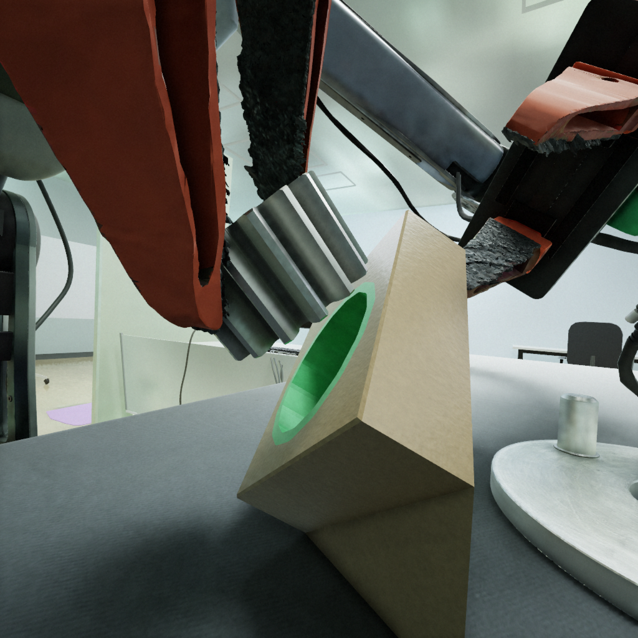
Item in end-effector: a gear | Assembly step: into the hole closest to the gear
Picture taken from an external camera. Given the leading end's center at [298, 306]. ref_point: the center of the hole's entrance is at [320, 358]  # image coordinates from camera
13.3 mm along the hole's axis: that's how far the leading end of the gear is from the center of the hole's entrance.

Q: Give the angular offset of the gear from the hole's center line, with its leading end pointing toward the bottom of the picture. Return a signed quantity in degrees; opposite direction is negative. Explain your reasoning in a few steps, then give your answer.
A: Leading end at [298, 306]
20 mm back along its center line: [251, 241]
If it were straight, that would be at [231, 264]
The difference has a component of 28.6 px toward the top of the picture
At about 4.03 px/mm, that's 28.6 / 4.03 = 7.1 mm
Its rear end leans asin(7.1 / 20) = 21° that way, so its leading end points toward the bottom of the picture
So: +21
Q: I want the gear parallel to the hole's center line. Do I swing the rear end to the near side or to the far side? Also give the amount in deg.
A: far side, 11°
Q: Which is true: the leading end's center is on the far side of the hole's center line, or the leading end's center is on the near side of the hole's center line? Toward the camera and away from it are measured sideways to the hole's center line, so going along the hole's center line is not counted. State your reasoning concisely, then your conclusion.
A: Leading end at [298, 306], hole at [320, 358]
Gap along the axis ≈ 13.3 mm
Pushed straight in, it lands at [340, 332]
Its miss has a component of 3.9 px to the near side
Scale that way ≈ 0.82 px/mm
Offset = 3.9 / 0.82 = 4.8 mm
So: near side
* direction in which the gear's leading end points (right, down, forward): [0.55, 0.77, 0.31]
